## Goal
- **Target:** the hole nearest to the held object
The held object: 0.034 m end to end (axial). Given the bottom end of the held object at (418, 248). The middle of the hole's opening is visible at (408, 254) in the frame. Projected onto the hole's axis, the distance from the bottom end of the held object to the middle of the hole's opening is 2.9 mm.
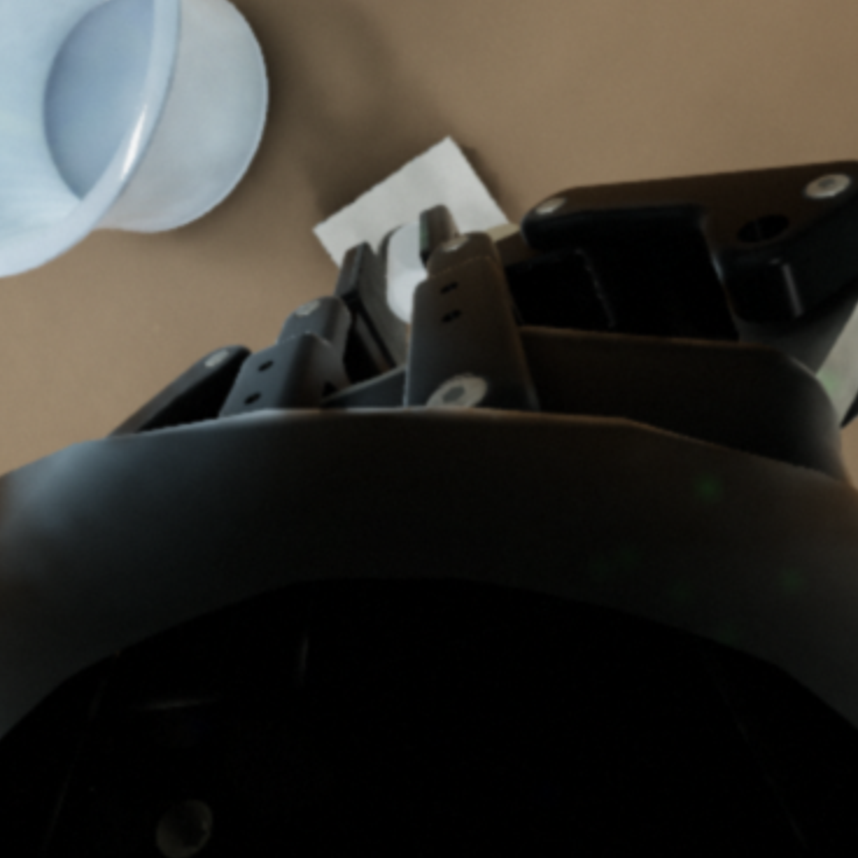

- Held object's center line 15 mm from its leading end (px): (419, 267)
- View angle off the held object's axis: 18.6°
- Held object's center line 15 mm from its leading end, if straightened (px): (418, 252)
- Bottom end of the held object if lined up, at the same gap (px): (408, 255)
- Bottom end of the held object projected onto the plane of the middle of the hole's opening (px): (418, 247)
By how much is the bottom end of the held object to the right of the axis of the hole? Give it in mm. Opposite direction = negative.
2.7
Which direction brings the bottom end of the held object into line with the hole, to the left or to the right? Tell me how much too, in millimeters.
2.7 mm left
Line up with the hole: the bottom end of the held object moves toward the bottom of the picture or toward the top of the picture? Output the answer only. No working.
Down
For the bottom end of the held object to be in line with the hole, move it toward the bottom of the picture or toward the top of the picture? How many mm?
2.0 mm down
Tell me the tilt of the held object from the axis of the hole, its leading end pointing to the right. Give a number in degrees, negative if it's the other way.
-1.5
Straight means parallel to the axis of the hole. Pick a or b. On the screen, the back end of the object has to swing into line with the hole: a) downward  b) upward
b
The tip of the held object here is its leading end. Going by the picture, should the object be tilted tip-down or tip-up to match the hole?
tip-down
